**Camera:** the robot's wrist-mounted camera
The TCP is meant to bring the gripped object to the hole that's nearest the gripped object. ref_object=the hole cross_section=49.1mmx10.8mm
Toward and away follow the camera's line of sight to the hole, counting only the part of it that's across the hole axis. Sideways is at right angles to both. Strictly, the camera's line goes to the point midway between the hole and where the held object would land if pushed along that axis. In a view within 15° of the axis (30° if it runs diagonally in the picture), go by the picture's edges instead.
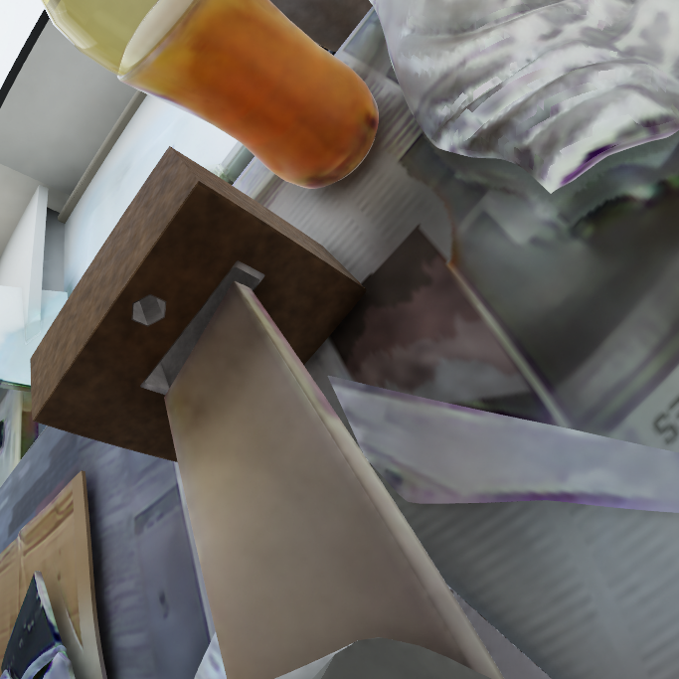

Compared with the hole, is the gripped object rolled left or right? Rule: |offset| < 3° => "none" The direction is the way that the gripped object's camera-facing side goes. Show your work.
Across its leading end, its midline runs from (171, 397) to (242, 283)
Matched to the hole, that would run from (167, 395) to (247, 286)
So it's rolled about 5° left
Answer: left

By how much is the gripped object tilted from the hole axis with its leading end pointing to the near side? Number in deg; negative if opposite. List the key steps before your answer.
If it were straight, the gripped object would be seen about 42° from end-on
It's seen about 31° from end-on
Its back end leans 42 - 31 = 11° to the near side, so its leading end points to the far side
Answer: -11

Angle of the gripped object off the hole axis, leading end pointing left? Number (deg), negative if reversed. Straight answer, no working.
-2

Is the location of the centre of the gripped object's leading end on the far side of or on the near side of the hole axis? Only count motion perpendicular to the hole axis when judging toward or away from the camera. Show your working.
Leading end at (205, 343), hole at (200, 333)
Gap along the axis ≈ 2.9 mm
Pushed straight in, it lands at (203, 338)
Its miss has a component of 5.3 px to the far side
Scale that way ≈ 2.39 px/mm
Offset = 5.3 / 2.39 = 2.2 mm
Answer: far side

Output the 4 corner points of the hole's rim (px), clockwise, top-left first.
(234, 265), (260, 279), (170, 391), (144, 382)

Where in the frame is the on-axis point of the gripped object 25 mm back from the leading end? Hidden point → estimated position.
(223, 387)

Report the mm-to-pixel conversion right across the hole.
3.2

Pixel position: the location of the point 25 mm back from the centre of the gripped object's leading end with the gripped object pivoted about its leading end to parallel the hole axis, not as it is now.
(231, 398)

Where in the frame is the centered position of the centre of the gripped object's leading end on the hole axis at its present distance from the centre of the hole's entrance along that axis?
(203, 338)
